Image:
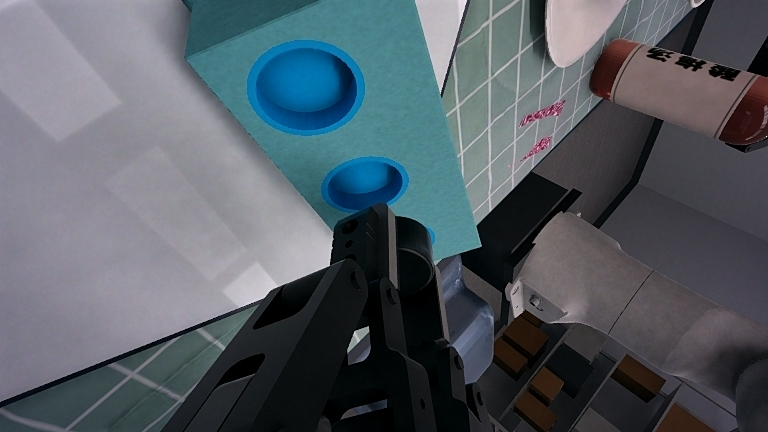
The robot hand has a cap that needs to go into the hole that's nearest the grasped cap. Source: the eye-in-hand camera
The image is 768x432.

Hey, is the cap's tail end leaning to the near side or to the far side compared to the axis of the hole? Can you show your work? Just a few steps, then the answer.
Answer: Leading end at (393, 242)
10 mm back along its center line: (394, 261)
If it were straight, that would be at (397, 264)
The difference has a component of 2.5 px to the near side
At about 1.21 px/mm, that's 2.5 / 1.21 = 2.1 mm
Its tail end leans asin(2.1 / 10) = 12° that way, so its leading end points to the far side
Answer: Near side
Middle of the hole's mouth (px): (365, 187)
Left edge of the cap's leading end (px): (355, 246)
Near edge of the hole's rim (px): (359, 162)
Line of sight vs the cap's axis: 48 deg
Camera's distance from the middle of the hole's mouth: 19.0 cm
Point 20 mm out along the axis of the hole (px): (372, 224)
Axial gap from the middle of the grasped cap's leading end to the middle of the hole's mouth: 30.8 mm
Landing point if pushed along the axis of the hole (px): (380, 184)
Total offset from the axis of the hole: 6.9 mm
